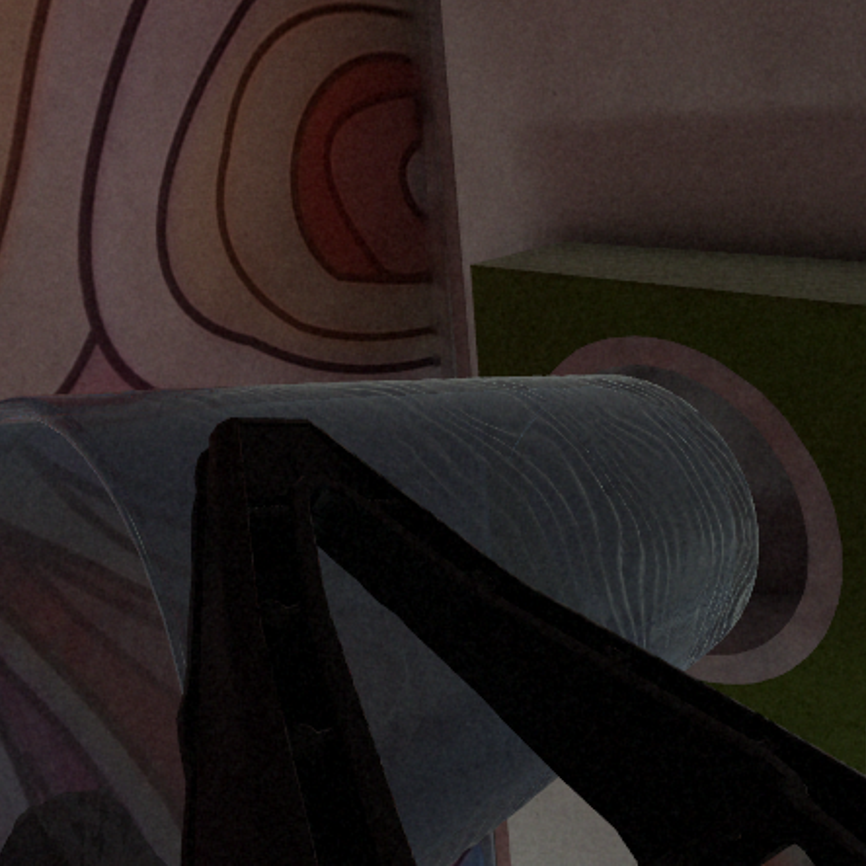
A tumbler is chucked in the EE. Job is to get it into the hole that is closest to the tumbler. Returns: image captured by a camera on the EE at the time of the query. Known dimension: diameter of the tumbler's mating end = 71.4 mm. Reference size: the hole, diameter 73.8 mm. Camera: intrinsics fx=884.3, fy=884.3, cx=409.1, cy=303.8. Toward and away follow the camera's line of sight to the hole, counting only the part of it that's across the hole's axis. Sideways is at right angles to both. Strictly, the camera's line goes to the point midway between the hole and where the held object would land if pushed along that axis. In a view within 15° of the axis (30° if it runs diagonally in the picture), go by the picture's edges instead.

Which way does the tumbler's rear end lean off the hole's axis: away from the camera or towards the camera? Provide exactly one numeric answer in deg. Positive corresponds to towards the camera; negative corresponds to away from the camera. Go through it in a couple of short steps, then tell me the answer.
If it were straight, the tumbler would be seen about 44° from end-on
It's seen about 33° from end-on
Its rear end leans 44 - 33 = 11° towards the camera, so its leading end points away from the camera
Answer: 11
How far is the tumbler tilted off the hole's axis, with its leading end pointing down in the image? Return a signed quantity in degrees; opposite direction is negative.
6
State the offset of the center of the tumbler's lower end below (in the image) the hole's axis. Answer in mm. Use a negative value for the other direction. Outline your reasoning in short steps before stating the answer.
Leading end at [620, 516], hole at [659, 509]
Gap along the axis ≈ 14.0 mm
Pushed straight in, it lands at [654, 495]
Its miss has a component of 14.8 px up in the image
Scale that way ≈ 4.28 px/mm
Offset = 14.8 / 4.28 = 3.5 mm
Answer: -3.5
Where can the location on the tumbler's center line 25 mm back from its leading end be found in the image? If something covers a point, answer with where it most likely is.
[560, 537]
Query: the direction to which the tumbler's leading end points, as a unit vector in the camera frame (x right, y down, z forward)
[0.69, -0.02, 0.72]
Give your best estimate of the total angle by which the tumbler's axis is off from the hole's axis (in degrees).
12
